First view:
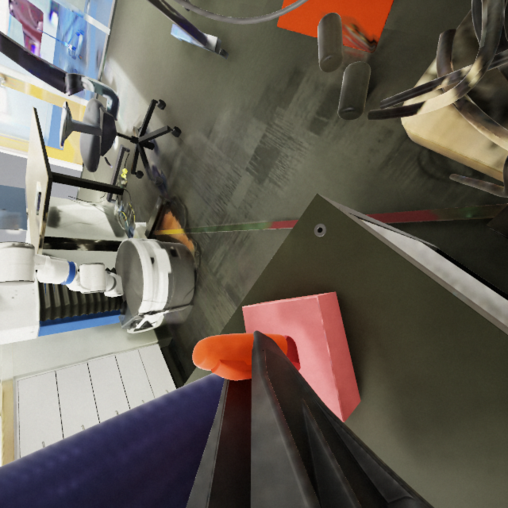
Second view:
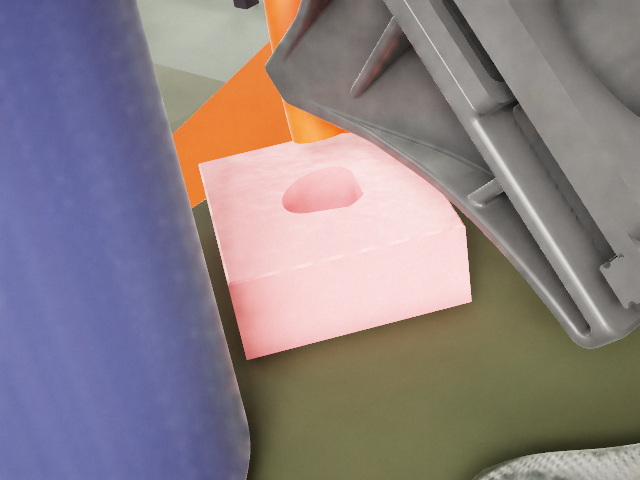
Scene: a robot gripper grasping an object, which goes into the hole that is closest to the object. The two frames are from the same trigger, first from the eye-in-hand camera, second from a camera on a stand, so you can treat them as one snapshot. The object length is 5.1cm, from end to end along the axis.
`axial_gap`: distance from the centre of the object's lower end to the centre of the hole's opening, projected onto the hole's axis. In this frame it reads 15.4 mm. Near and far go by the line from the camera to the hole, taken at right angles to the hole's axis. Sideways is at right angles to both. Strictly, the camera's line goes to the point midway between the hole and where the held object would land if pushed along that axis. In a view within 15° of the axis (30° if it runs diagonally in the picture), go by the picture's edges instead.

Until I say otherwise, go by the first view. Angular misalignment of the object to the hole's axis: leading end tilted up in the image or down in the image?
down
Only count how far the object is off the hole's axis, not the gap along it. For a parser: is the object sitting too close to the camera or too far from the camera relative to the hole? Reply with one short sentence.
It is too close to the camera.
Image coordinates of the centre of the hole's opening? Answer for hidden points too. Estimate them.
(284, 354)
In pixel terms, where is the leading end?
(275, 353)
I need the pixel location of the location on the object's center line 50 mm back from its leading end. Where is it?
(200, 354)
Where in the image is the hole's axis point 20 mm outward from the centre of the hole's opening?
(264, 364)
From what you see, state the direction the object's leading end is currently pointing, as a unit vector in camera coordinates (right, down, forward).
[0.71, 0.27, 0.65]
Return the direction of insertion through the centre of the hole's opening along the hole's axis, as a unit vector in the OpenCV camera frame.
[0.67, 0.02, 0.74]
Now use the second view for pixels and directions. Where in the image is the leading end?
(328, 130)
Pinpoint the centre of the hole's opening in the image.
(321, 190)
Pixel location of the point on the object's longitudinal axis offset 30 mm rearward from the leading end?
(304, 24)
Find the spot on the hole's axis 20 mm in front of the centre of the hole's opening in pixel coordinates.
(310, 128)
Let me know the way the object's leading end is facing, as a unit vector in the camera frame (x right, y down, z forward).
[0.22, 0.92, 0.33]
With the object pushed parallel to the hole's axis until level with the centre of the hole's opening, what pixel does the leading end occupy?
(336, 177)
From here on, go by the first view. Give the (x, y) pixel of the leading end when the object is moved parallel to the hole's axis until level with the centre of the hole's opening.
(290, 346)
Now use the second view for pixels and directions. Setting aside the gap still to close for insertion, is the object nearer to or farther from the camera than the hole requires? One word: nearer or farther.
farther
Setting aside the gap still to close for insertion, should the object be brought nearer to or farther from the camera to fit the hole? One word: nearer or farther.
nearer
